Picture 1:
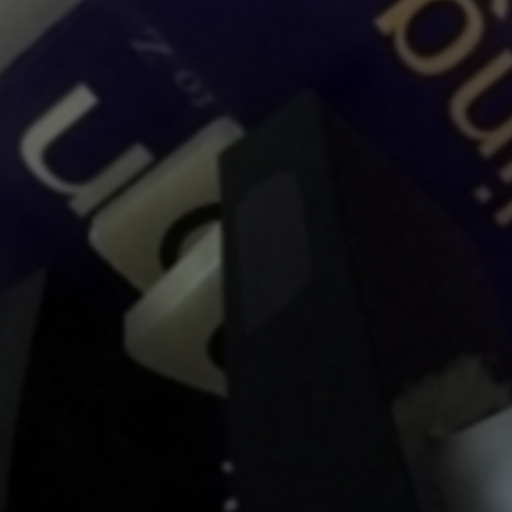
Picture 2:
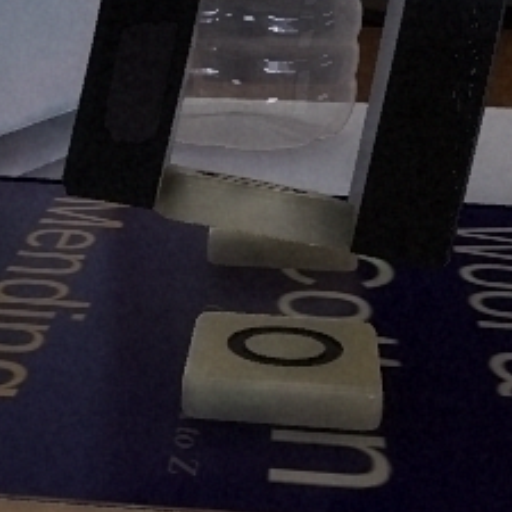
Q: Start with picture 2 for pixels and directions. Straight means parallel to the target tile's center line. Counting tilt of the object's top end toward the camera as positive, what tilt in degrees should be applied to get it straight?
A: 13°

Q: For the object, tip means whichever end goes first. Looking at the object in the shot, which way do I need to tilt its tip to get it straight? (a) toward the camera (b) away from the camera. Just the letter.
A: b

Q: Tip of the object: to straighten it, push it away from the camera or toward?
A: Away

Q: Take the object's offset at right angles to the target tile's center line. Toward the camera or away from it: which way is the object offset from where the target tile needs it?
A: Away

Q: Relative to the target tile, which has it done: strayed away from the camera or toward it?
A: away

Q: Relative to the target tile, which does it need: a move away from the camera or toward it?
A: toward

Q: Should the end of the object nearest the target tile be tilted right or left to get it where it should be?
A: right

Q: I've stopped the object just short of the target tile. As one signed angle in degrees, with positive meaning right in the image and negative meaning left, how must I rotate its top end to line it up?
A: -8°

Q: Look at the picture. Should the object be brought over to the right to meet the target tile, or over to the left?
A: right

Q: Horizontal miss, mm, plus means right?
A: -5 mm
